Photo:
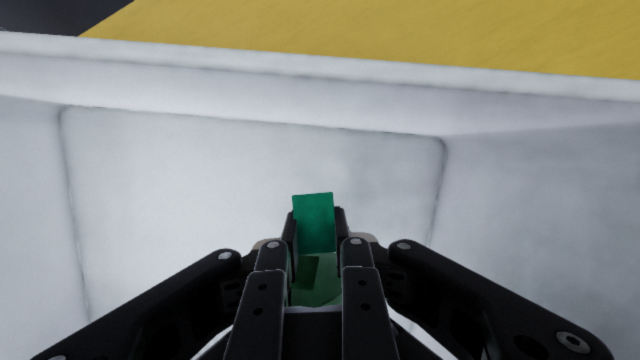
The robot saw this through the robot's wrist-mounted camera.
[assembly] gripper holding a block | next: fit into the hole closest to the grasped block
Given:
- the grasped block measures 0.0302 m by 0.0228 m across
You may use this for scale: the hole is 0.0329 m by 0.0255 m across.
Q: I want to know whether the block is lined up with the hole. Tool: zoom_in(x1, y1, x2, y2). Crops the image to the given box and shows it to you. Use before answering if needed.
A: zoom_in(240, 170, 390, 320)
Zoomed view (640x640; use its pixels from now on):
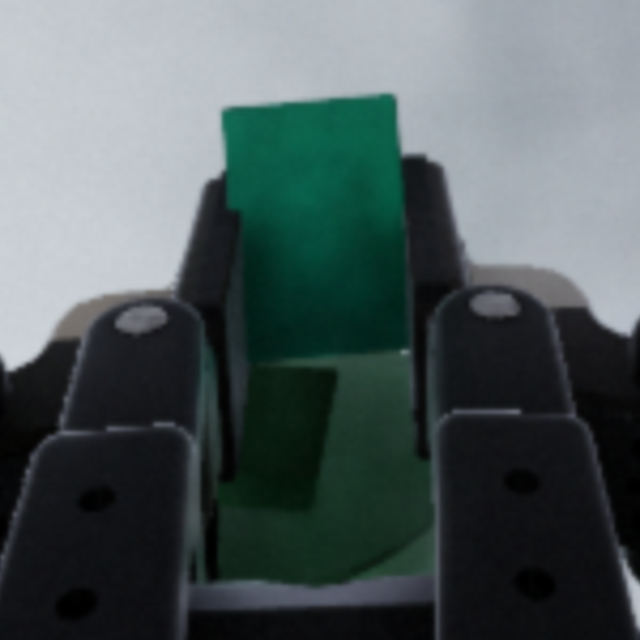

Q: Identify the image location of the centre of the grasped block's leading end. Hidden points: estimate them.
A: x=332, y=331

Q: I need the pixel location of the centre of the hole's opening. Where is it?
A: x=235, y=426

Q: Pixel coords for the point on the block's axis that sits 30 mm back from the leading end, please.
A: x=314, y=120

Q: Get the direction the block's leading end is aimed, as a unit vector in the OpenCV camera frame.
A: [0.09, 0.99, -0.07]

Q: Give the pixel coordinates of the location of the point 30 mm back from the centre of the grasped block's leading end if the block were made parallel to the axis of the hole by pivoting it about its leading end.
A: x=331, y=128

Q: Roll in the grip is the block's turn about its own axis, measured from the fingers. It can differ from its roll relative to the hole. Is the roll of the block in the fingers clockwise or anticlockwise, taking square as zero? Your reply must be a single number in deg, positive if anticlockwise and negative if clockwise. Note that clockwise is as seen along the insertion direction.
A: -1

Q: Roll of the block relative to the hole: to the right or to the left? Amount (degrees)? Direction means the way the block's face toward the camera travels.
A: Right, 6 deg

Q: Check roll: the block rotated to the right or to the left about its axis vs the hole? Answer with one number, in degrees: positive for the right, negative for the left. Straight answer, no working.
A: 6

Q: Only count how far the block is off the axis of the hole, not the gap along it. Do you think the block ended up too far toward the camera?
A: No

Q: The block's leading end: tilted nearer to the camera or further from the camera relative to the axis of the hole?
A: Nearer

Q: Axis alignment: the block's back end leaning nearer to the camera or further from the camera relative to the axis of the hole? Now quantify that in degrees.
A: Further, 17 deg

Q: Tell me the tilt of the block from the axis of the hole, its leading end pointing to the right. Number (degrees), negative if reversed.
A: 4

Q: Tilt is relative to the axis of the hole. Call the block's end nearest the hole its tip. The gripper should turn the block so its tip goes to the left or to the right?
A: So the tip goes to the left.
